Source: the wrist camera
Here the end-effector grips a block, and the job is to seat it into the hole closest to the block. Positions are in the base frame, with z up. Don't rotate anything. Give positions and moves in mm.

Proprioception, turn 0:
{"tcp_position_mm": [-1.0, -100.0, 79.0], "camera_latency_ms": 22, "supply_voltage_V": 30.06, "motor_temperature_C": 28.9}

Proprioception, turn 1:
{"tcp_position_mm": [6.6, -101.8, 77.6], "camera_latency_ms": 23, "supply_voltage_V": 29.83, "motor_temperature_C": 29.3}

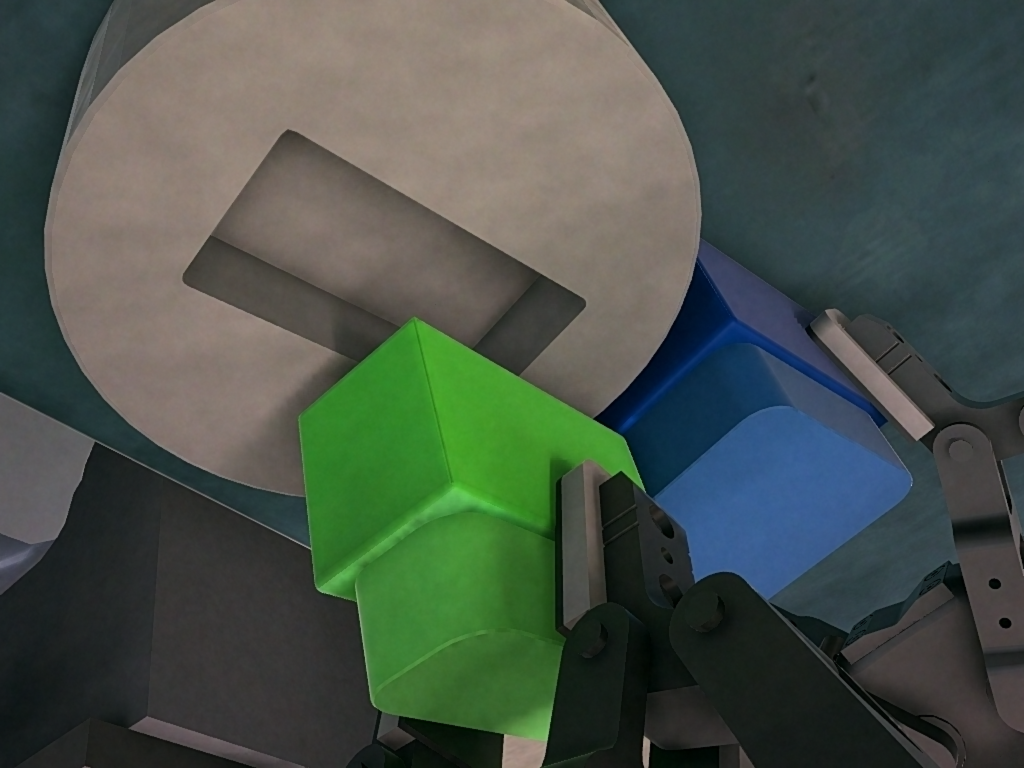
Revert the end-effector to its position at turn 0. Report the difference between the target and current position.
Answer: [-7.6, 1.8, 1.4]

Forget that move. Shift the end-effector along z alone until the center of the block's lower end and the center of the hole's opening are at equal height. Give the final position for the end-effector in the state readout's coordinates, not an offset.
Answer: [6.6, -101.8, 72.1]
